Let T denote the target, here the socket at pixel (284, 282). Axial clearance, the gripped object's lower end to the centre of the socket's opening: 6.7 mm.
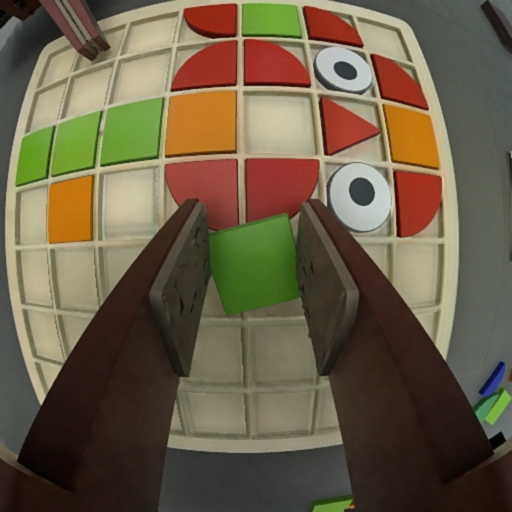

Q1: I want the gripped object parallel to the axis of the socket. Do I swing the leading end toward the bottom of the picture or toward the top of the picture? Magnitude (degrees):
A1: 11.1 degrees down
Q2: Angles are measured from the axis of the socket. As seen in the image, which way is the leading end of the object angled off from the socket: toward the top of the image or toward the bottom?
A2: top
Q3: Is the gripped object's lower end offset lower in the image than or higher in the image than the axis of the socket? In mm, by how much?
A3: 7.0 mm higher
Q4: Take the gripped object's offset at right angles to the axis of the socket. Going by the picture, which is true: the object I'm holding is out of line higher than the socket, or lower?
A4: higher
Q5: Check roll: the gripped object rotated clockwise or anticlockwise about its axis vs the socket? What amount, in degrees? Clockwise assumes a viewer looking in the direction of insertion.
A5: 14.3 degrees anticlockwise
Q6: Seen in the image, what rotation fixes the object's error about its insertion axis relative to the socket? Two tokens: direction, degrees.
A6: clockwise 14.3
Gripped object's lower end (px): (255, 264)
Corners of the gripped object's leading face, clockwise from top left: (202, 235), (286, 212), (304, 291), (227, 310)
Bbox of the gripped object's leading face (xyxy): [202, 212, 304, 310]
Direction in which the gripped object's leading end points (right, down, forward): [-0.02, -0.25, 0.97]
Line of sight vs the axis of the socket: 12.3 degrees
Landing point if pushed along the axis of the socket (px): (255, 262)
